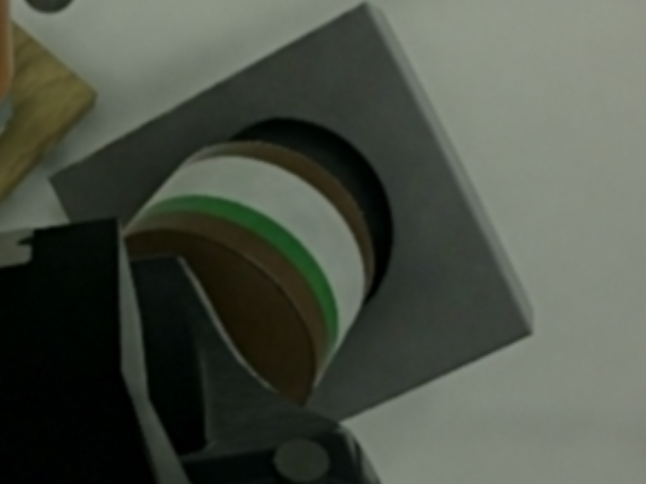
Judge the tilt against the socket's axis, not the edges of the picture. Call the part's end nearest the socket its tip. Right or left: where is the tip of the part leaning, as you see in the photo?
right
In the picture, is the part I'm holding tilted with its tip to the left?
No
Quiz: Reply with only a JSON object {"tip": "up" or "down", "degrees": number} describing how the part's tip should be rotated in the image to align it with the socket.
{"tip": "down", "degrees": 25}
